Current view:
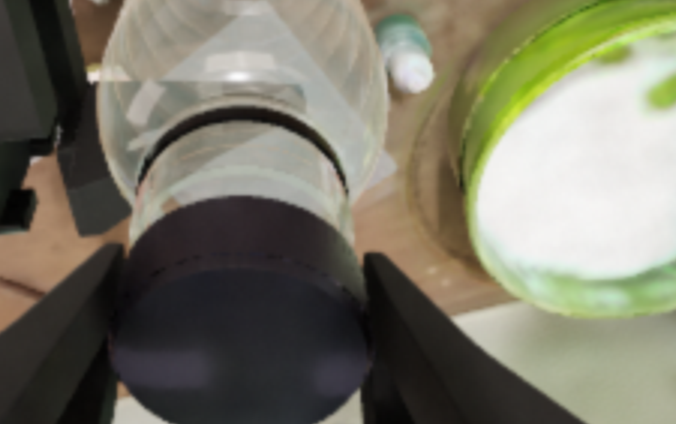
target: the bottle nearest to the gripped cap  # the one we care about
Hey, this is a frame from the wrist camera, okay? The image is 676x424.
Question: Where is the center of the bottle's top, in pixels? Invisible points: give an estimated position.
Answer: [241, 257]

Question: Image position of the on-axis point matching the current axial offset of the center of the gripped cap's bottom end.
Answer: [241, 284]

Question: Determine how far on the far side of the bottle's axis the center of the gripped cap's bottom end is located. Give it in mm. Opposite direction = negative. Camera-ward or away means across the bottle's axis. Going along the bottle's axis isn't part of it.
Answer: 1.8

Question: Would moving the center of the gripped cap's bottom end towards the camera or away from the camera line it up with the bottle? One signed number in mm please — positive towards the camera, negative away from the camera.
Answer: 1.8

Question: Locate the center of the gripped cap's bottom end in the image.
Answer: [242, 292]

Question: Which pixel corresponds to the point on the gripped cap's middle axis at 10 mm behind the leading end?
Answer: [240, 340]

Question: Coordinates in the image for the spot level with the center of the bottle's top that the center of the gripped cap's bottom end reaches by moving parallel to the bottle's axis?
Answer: [242, 266]

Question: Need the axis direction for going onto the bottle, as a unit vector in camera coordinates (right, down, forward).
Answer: [0.01, -0.54, 0.84]
